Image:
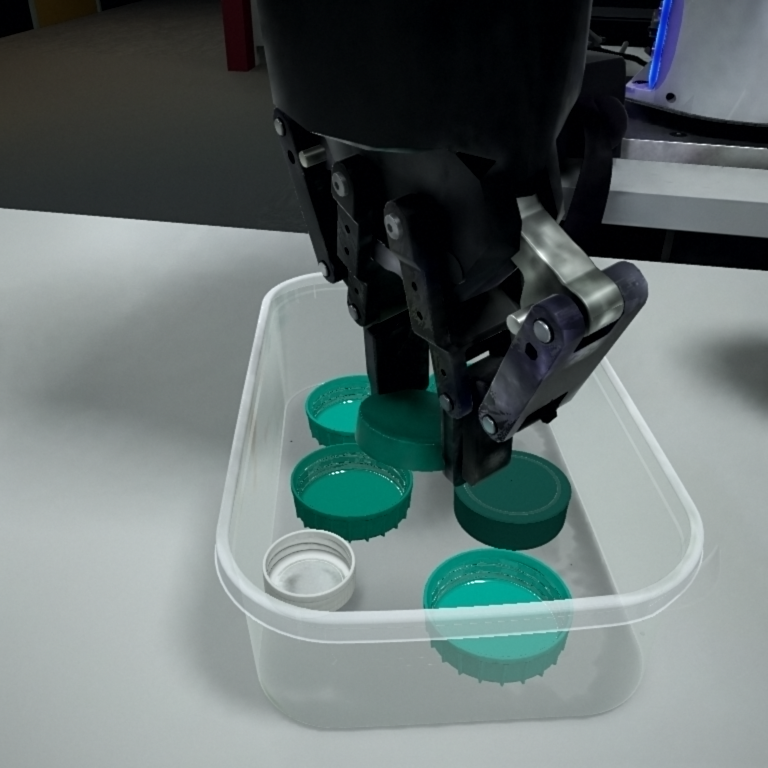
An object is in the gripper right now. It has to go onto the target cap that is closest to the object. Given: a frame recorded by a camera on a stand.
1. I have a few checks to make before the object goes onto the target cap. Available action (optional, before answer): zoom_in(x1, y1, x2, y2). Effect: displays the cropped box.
zoom_in(150, 260, 540, 650)
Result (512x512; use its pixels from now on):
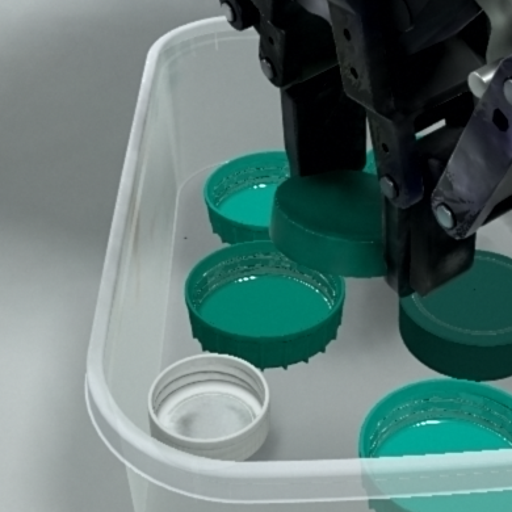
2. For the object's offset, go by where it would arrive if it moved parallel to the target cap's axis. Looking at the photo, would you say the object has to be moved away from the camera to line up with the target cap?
No
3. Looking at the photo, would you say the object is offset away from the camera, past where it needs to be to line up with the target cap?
Yes
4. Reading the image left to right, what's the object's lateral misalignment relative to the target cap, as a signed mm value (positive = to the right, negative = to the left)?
+21.2 mm
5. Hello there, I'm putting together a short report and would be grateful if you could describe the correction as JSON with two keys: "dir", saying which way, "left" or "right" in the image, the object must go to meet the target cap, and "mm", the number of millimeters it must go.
{"dir": "left", "mm": 21.2}
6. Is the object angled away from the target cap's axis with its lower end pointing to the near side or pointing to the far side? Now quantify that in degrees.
5.6° to the near side
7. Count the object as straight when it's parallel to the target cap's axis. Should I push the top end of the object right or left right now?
Left
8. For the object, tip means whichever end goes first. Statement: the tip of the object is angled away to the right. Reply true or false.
false
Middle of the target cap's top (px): (265, 284)
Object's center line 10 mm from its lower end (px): (351, 203)
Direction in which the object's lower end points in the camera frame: [-0.11, 0.90, 0.43]
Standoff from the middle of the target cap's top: 4.4 mm
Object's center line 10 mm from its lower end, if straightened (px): (347, 205)
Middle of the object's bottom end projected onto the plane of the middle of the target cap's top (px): (346, 250)
